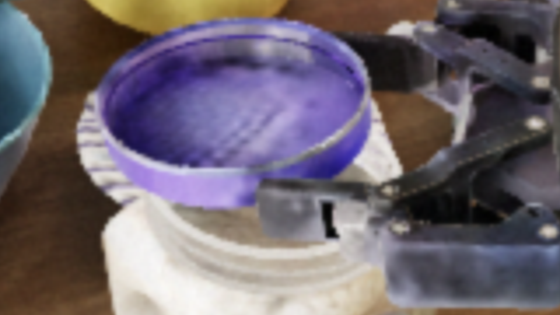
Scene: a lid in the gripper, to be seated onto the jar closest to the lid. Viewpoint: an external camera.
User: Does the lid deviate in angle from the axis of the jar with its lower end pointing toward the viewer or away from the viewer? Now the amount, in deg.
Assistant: toward, 2°
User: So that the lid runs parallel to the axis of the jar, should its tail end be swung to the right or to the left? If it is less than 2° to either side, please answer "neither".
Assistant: right
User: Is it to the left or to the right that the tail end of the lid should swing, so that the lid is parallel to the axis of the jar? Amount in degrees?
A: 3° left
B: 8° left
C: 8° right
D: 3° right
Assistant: C
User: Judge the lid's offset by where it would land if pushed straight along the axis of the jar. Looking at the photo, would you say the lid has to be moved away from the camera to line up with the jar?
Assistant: No
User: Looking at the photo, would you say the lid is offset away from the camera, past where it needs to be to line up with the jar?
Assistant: Yes
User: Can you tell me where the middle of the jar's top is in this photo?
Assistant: (276, 168)
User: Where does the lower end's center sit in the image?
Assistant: (242, 128)
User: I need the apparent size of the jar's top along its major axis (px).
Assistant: 258 px
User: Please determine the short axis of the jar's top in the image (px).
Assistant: 159 px
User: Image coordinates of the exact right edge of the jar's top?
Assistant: (402, 172)
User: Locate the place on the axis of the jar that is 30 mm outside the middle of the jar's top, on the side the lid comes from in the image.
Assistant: (275, 100)
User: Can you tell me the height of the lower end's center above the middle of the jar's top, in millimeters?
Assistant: 14.4 mm
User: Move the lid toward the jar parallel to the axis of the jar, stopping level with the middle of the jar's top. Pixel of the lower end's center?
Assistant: (243, 160)
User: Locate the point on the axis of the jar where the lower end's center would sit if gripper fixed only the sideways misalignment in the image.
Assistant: (275, 136)
